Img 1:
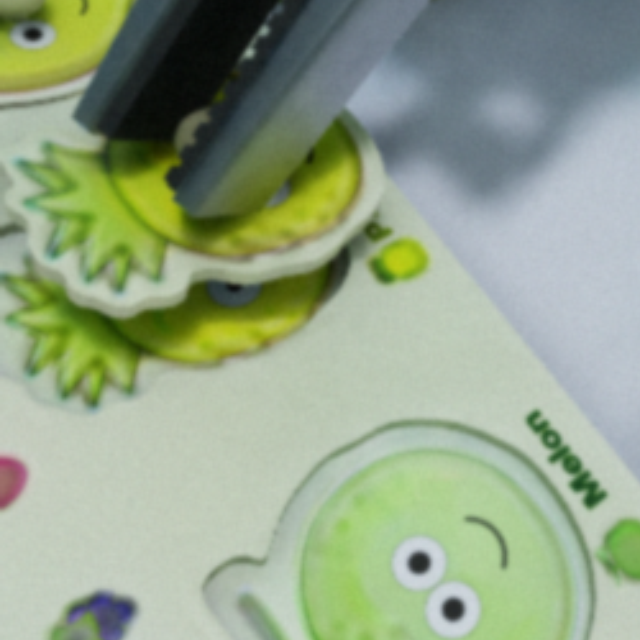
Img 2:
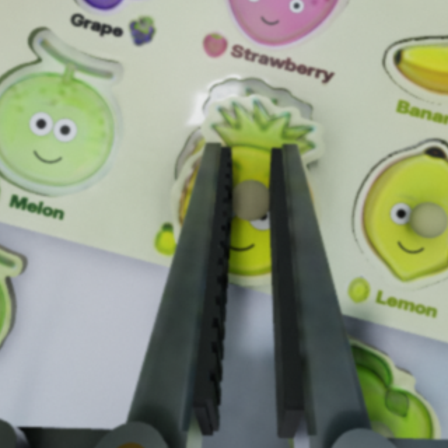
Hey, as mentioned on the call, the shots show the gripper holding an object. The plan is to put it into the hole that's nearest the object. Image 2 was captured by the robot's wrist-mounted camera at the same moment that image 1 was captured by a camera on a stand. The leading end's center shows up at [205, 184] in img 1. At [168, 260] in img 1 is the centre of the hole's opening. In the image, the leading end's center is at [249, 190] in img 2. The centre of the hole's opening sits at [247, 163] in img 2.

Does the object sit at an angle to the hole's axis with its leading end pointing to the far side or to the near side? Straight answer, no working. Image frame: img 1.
near side

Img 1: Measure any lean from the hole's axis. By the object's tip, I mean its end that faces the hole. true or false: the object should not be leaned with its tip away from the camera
false

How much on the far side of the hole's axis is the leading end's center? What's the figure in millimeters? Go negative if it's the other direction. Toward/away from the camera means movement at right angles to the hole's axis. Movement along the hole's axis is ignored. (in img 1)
6.5

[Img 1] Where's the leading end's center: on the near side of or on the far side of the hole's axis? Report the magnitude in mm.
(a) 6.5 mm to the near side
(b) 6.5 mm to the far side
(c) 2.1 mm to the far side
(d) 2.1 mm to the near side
b

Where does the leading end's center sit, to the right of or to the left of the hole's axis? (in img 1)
right
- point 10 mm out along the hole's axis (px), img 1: [167, 229]
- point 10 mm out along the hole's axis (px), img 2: [247, 163]
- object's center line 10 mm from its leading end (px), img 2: [249, 195]
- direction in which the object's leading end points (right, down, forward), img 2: [0.01, -0.09, 1.00]
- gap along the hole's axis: 14.3 mm
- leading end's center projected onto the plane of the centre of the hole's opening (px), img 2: [248, 187]
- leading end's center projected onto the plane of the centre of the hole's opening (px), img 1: [205, 229]

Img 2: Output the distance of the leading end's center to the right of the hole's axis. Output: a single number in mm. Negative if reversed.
0.5

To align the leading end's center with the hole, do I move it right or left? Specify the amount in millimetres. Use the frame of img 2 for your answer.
0.5 mm left
